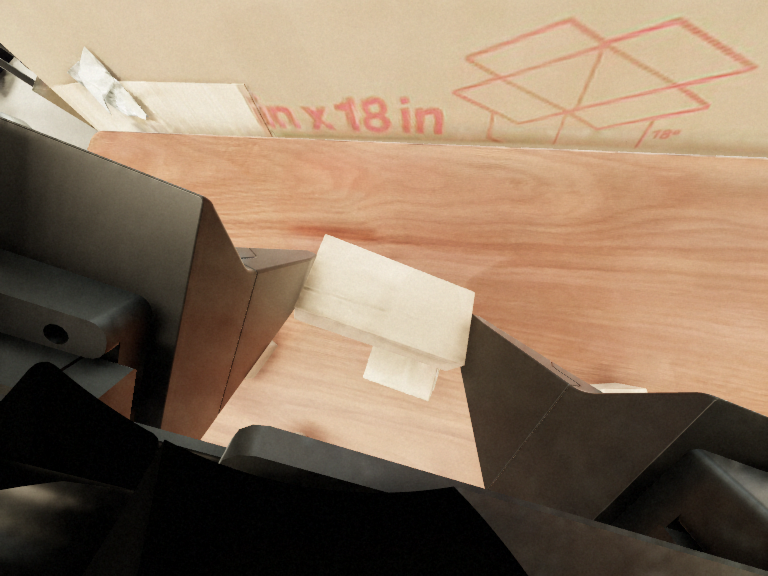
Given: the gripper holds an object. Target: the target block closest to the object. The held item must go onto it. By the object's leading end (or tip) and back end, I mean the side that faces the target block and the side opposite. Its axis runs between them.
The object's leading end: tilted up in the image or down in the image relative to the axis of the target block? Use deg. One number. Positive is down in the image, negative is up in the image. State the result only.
+11.1
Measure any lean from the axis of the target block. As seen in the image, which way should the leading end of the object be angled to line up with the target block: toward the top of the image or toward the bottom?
top
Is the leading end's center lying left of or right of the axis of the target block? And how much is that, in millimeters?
Left, 5.7 mm
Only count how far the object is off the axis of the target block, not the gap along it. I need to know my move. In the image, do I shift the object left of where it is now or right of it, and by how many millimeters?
Right of it, 5.7 mm
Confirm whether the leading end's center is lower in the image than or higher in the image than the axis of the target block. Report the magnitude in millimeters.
Higher, 17.6 mm
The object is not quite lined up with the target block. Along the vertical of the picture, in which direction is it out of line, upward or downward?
Upward
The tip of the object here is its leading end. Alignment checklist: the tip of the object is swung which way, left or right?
left
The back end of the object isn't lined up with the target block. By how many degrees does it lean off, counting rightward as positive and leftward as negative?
+27.7°
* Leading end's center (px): (383, 310)
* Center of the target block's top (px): (404, 355)
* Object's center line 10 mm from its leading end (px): (390, 302)
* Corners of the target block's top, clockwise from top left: (380, 313), (447, 331), (429, 402), (361, 379)
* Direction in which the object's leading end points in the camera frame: [-0.28, 0.36, 0.89]
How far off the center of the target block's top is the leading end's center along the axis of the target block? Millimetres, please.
Unclear when looking along the axis: probably 7 to 22 mm. A look from the side would settle it.
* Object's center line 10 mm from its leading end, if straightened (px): (377, 307)
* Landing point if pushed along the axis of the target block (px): (390, 315)
